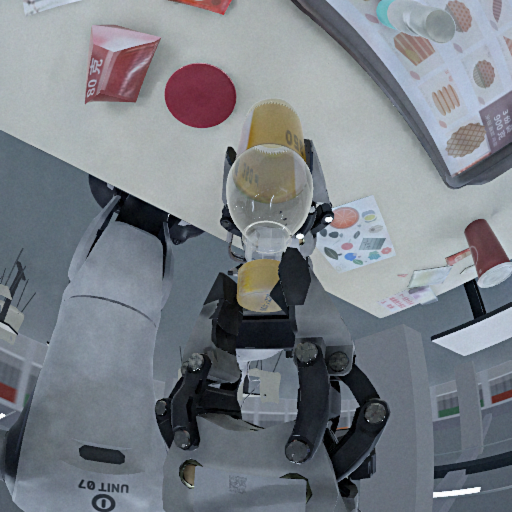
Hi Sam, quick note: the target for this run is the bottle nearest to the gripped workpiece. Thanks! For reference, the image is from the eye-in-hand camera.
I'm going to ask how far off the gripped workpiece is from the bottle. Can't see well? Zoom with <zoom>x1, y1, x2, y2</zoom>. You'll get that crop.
<zoom>210, 210, 310, 310</zoom>
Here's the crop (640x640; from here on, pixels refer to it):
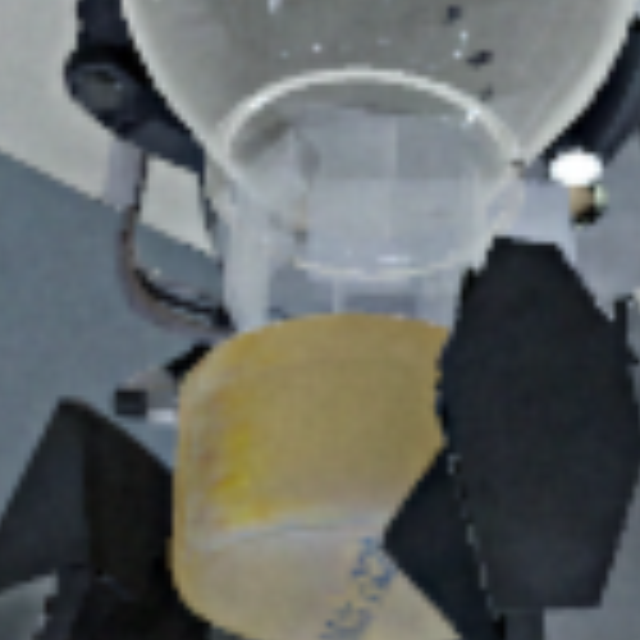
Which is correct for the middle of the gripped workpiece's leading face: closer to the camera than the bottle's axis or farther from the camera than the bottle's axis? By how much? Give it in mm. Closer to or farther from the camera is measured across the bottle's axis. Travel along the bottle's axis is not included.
Closer, 4.3 mm
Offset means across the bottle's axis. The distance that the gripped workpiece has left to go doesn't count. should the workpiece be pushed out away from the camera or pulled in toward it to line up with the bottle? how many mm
pushed out away from the camera, 4.3 mm
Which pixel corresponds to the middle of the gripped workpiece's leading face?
(355, 405)
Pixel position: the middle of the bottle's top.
(357, 322)
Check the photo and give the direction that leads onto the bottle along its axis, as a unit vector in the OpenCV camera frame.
[0.06, -0.82, 0.56]
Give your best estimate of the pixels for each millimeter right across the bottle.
11.3
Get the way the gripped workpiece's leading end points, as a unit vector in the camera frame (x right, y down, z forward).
[0.03, -0.83, 0.55]
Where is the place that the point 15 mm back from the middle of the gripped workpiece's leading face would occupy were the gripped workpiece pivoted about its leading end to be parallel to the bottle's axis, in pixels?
(348, 569)
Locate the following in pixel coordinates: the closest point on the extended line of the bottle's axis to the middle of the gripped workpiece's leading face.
(352, 430)
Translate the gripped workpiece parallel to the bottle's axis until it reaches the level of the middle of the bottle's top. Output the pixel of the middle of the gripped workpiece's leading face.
(360, 295)
